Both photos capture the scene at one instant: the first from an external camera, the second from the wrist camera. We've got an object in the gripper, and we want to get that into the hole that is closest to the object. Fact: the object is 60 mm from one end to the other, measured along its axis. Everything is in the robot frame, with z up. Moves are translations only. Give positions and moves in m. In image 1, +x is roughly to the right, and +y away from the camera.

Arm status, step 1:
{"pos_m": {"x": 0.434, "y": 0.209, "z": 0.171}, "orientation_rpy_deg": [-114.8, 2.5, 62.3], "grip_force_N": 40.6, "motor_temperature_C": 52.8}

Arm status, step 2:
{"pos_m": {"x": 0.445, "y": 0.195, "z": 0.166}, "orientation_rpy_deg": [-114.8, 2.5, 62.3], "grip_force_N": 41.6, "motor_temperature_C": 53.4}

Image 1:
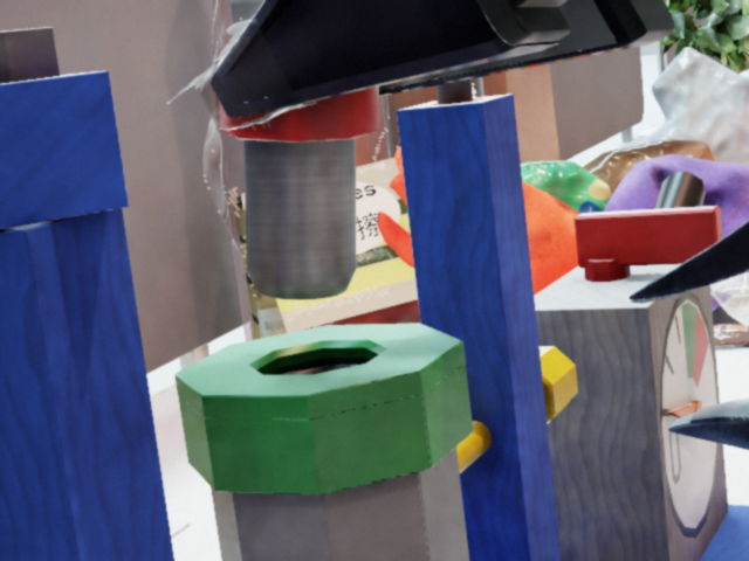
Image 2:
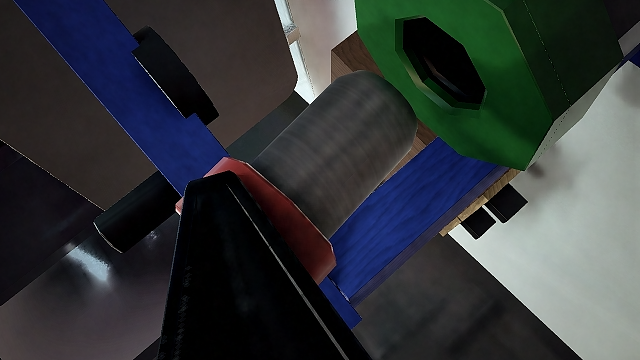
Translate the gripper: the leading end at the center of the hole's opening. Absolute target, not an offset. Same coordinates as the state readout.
{"x": 0.447, "y": 0.194, "z": 0.150}
